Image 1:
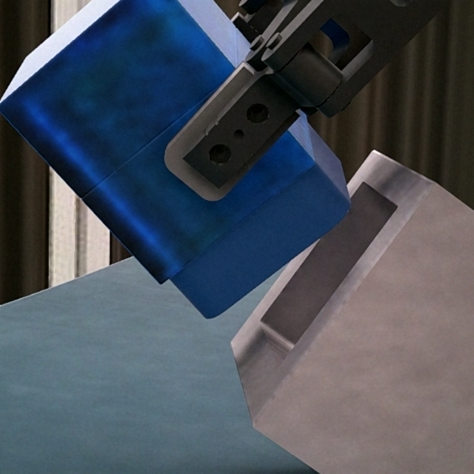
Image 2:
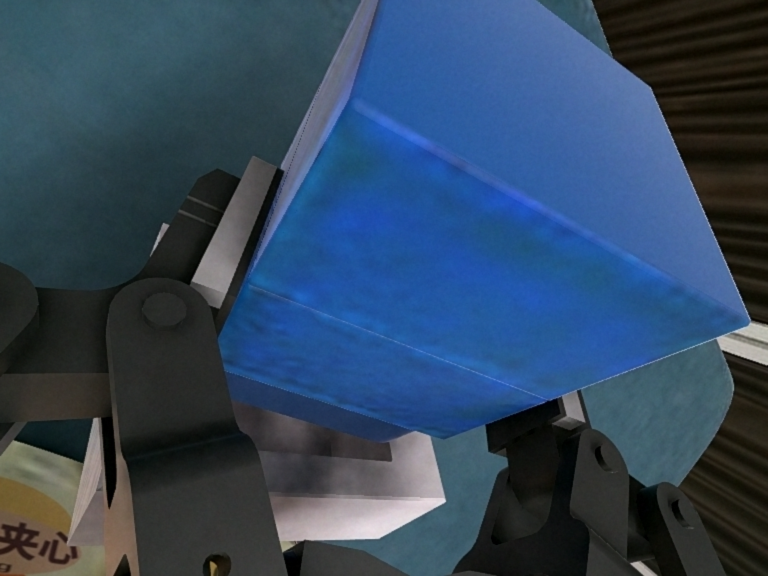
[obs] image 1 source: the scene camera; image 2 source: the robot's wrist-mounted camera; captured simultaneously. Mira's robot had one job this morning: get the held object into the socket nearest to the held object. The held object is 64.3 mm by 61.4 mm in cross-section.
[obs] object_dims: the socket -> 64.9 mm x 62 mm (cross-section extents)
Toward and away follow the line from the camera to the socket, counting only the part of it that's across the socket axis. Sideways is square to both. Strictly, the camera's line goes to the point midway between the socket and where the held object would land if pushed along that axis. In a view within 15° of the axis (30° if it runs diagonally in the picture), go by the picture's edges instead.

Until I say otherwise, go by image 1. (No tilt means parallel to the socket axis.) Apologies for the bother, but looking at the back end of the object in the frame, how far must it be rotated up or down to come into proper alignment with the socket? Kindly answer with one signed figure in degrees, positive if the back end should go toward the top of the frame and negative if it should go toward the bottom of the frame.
-12°

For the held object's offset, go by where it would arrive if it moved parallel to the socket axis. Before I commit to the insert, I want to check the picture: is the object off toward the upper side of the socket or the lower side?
It's off toward the lower side in the picture.

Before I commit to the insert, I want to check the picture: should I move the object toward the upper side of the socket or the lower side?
Move it toward the upper side in the picture.

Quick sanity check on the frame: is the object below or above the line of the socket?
Below

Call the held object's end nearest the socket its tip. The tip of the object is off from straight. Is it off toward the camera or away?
away
